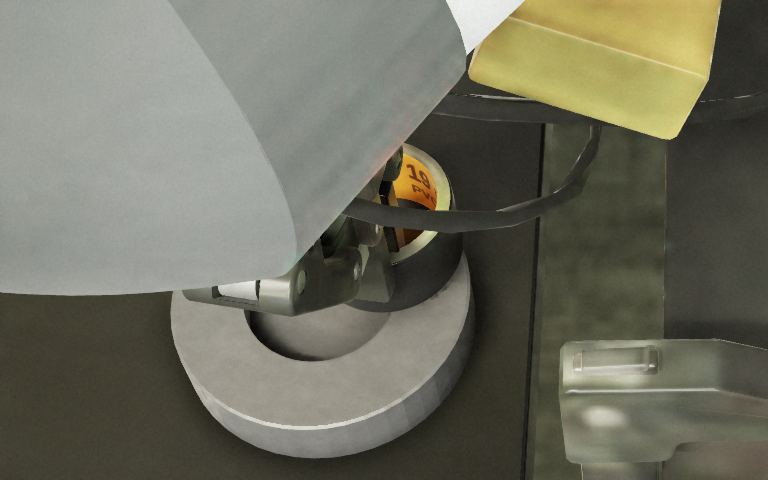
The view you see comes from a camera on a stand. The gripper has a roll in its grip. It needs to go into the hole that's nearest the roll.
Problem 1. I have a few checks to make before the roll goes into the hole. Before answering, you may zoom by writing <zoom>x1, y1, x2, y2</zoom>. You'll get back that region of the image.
<zoom>190, 50, 620, 480</zoom>
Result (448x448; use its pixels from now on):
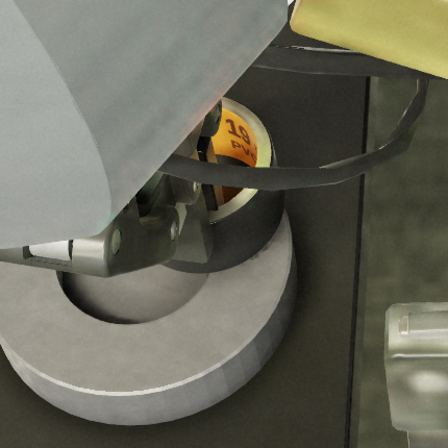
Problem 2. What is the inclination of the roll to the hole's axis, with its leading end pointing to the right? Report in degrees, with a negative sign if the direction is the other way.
1
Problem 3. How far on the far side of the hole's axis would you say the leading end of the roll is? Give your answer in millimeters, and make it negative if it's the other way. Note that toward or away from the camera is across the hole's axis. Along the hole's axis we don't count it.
8
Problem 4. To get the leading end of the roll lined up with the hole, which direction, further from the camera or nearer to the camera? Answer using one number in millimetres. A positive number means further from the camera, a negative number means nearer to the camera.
-8
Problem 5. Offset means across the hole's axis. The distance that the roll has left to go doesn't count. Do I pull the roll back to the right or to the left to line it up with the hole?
left
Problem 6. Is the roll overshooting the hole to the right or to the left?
right
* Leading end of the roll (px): [205, 206]
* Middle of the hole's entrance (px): [134, 252]
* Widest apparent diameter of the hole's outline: 162 px
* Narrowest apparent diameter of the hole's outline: 136 px
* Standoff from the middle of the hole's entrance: 2 mm
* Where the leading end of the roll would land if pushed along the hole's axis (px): [206, 209]
